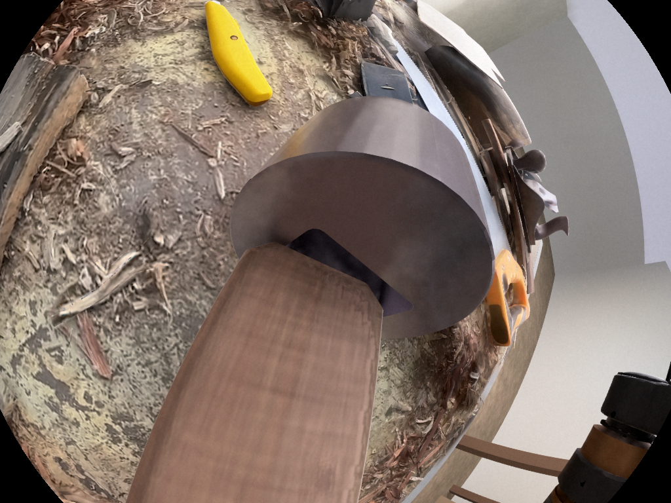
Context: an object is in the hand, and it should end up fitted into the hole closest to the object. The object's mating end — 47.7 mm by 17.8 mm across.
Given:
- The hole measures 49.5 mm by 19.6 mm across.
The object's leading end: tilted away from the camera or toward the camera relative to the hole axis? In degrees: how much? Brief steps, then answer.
If it were straight, the object would be seen about 57° from end-on
It's seen about 49° from end-on
Its back end leans 57 - 49 = 8° toward the camera, so its leading end points away from the camera
Answer: 8° away
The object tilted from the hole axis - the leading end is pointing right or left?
left
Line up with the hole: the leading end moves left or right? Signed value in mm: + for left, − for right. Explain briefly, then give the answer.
Leading end at (314, 275), hole at (352, 281)
Gap along the axis ≈ 2.1 mm
Pushed straight in, it lands at (316, 270)
Its miss has a component of 37.9 px left
Scale that way ≈ 2.91 px/mm
Offset = 37.9 / 2.91 = 13.0 mm
Answer: -13.0
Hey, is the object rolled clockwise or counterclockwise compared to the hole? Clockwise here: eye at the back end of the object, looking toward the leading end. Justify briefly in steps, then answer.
Across its leading end, its midline runs from (262, 251) to (364, 296)
Matched to the hole, that would run from (269, 240) to (353, 304)
So it's rolled about 18° counterclockwise
Answer: counterclockwise
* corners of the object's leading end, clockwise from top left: (267, 236), (374, 285), (354, 306), (258, 264)
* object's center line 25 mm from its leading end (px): (294, 338)
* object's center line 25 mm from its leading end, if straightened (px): (288, 341)
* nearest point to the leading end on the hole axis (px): (351, 286)
